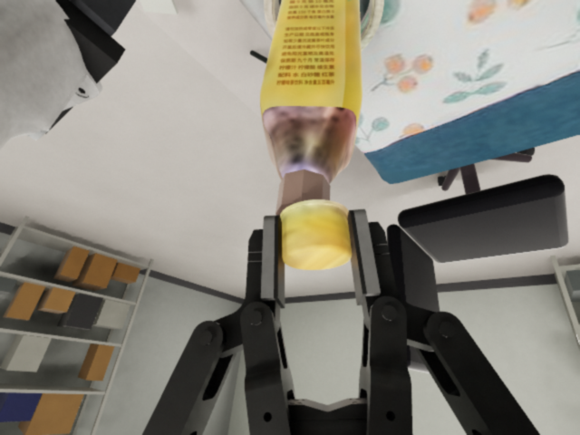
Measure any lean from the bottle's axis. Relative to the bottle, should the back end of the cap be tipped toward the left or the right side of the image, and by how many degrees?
Toward the left side, 7 degrees
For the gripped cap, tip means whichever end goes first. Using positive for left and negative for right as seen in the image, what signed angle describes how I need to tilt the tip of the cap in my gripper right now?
-7°
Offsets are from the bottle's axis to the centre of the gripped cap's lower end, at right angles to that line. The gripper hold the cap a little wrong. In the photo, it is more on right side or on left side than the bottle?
Right side
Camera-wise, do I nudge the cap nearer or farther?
farther
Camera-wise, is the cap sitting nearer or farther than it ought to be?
nearer
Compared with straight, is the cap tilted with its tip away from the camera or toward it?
It's tilted with its tip toward the camera.
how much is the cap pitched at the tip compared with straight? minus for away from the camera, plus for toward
+2°
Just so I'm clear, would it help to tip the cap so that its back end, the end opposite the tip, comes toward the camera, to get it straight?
Yes
